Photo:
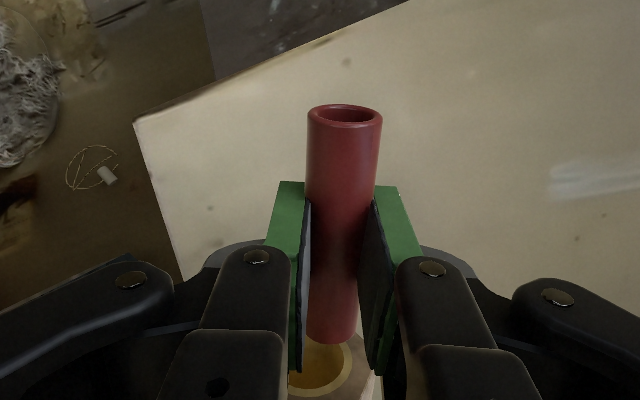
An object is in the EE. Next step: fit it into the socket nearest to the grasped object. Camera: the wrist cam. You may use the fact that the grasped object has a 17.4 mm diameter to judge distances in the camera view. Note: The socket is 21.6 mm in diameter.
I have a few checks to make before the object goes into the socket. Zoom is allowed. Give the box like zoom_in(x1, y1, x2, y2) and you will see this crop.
zoom_in(210, 70, 540, 400)
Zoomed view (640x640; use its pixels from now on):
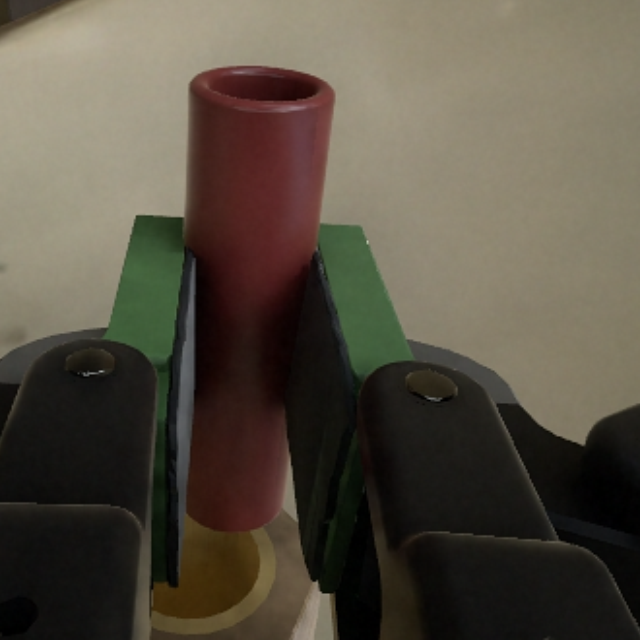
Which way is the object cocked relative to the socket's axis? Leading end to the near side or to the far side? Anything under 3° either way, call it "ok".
ok
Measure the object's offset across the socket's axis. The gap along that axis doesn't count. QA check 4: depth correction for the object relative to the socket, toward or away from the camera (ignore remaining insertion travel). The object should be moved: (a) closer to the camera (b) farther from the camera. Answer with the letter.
a
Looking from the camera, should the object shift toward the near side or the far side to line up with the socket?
Near side
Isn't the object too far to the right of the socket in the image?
Yes
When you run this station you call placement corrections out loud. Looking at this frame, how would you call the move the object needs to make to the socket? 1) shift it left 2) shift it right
1
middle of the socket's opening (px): [189, 556]
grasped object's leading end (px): [230, 492]
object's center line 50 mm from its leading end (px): [252, 205]
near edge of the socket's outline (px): [183, 619]
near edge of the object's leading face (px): [228, 536]
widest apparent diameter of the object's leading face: 111 px
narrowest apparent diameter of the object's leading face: 82 px
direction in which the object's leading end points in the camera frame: [-0.05, 0.88, 0.47]
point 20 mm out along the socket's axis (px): [194, 456]
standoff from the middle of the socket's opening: 6 mm
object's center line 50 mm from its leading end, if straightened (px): [253, 203]
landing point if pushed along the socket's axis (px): [227, 518]
